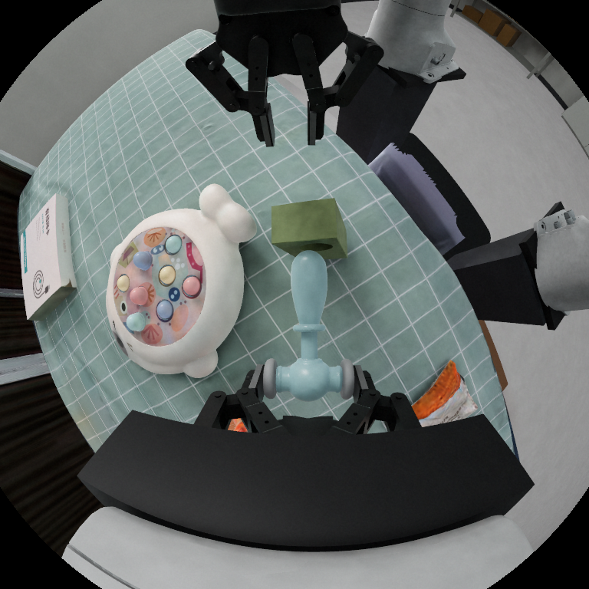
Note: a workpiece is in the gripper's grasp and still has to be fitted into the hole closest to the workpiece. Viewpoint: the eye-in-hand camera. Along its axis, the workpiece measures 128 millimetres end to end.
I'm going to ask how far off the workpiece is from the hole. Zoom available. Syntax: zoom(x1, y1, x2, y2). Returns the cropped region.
zoom(220, 210, 390, 380)
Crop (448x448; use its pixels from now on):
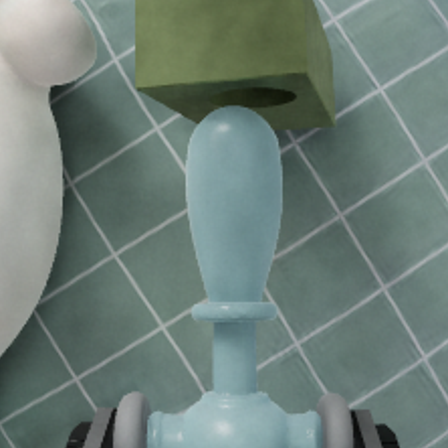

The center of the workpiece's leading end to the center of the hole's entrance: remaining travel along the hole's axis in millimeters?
5 mm

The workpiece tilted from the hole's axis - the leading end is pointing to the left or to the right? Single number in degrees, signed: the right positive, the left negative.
1

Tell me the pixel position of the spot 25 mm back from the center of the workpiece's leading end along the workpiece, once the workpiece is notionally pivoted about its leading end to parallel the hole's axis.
(235, 183)

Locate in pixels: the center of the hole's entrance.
(251, 98)

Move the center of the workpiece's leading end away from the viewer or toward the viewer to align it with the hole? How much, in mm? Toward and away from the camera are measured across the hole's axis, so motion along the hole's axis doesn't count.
Unclear from this view: somewhere between 0 mm and 14 mm away. A closer look or another angle would help.

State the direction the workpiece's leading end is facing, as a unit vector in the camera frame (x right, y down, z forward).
[0.01, -0.99, 0.14]

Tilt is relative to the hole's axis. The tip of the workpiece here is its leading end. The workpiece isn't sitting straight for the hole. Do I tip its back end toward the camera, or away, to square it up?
Away

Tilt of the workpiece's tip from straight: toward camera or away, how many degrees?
Away, 7°

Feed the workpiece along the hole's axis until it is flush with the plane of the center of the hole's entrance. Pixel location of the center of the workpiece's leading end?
(232, 94)

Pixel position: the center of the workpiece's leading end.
(232, 108)
